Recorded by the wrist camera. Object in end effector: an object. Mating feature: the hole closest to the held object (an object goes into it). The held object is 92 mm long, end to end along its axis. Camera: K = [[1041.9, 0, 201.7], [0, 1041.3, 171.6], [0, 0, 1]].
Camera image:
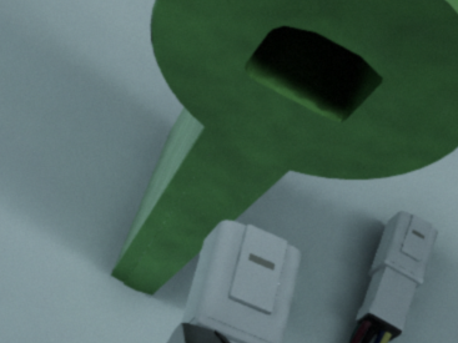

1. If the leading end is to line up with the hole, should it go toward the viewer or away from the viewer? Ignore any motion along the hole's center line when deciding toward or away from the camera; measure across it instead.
Toward

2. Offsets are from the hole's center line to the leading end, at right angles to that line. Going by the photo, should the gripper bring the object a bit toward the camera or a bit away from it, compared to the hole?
A bit toward the camera, 2 mm.

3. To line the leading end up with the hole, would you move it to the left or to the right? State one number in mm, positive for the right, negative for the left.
0
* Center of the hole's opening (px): (312, 72)
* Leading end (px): (254, 245)
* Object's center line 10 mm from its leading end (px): (233, 316)
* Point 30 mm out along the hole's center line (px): (254, 255)
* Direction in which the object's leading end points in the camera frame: [0.27, -0.77, 0.57]
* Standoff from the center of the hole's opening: 27 mm
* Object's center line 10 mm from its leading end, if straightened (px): (231, 315)
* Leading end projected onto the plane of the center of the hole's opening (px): (307, 81)
